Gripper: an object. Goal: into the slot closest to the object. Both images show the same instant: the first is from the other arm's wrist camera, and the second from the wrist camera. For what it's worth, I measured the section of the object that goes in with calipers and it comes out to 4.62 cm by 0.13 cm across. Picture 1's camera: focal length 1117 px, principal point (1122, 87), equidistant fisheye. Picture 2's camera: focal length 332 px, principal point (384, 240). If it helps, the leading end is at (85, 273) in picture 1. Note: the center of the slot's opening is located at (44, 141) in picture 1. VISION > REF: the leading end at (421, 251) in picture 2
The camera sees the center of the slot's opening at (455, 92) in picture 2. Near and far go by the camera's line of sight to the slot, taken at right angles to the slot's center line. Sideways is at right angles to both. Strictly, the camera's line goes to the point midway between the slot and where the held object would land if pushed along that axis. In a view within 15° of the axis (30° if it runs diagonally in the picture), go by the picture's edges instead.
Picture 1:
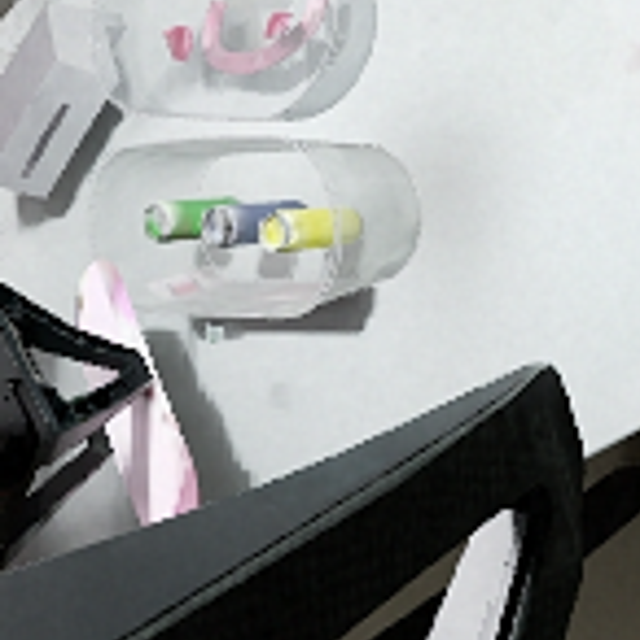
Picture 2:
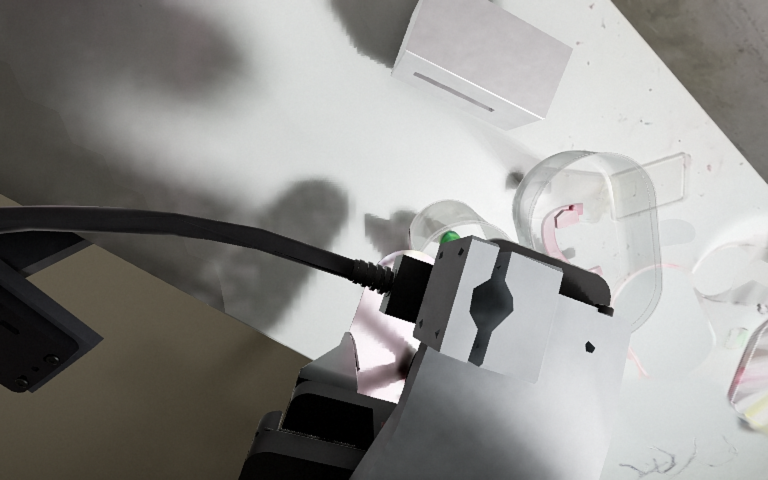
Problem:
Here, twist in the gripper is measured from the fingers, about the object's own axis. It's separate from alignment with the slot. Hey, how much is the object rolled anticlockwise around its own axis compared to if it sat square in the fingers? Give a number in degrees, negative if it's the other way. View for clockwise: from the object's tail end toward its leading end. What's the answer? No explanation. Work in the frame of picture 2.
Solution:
-2
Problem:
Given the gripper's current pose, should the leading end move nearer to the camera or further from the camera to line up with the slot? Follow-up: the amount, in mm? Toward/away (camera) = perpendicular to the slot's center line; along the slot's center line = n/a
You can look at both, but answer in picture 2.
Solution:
further, 2.8 mm
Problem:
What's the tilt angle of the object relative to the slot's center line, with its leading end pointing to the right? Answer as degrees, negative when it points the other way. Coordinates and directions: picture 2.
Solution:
-1
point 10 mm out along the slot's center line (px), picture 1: (47, 156)
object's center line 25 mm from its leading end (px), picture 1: (100, 320)
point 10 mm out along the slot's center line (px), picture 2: (448, 109)
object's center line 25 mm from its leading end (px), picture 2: (406, 292)
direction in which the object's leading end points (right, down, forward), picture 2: [0.34, -0.94, -0.07]
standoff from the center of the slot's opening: 90.9 mm
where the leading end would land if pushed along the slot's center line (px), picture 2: (480, 99)
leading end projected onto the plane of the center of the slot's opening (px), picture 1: (44, 118)
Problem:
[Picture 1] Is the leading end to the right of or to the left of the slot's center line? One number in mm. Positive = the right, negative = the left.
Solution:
2.8
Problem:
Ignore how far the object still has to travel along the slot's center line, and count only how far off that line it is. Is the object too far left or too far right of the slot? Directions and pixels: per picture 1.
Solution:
right
